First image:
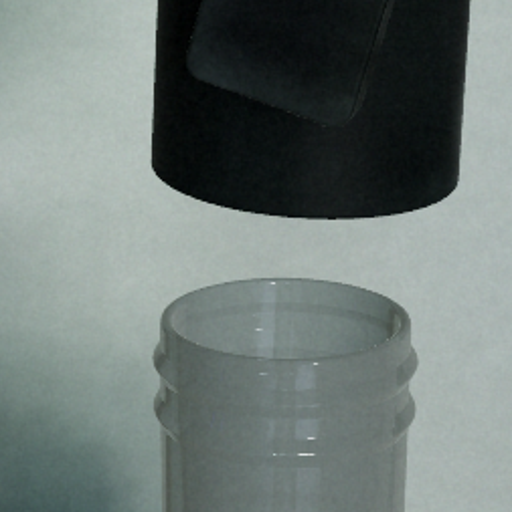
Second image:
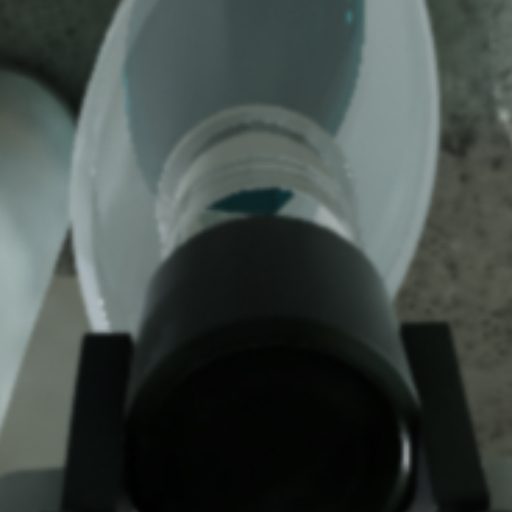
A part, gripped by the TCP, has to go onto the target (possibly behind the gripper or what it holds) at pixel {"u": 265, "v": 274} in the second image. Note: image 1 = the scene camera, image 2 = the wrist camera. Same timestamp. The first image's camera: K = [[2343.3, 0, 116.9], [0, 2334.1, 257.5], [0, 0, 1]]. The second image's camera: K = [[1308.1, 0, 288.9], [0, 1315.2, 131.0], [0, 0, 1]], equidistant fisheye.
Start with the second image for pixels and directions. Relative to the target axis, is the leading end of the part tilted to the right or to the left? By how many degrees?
0 deg
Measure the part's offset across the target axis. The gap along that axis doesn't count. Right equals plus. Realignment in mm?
0.8 mm
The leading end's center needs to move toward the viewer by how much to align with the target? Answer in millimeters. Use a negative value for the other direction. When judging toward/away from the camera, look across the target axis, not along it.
2.4
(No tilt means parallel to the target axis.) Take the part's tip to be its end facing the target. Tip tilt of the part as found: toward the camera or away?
As found, the tip is tilted 3° toward the camera.
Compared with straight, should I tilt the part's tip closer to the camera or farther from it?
Farther from the camera.
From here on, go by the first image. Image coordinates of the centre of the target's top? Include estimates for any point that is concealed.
(285, 316)
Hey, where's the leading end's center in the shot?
(303, 172)
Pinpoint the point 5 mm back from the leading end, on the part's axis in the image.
(306, 136)
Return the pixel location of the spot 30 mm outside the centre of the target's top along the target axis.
(287, 105)
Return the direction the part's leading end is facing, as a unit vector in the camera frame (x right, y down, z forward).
[-0.03, 0.94, 0.33]
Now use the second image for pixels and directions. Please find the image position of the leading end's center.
(265, 334)
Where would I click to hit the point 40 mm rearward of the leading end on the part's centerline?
(274, 462)
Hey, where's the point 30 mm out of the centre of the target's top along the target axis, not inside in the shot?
(271, 342)
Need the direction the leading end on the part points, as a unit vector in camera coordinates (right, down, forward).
[-0.05, -0.28, 0.96]
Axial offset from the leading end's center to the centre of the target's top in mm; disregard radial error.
21.0 mm
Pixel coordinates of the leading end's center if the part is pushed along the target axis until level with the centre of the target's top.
(261, 288)
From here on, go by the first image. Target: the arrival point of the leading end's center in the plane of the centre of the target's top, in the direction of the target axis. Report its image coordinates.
(301, 319)
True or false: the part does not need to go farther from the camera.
False
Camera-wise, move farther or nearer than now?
Farther
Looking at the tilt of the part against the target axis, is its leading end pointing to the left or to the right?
left
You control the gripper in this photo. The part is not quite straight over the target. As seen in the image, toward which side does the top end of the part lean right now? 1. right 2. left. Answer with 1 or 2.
1
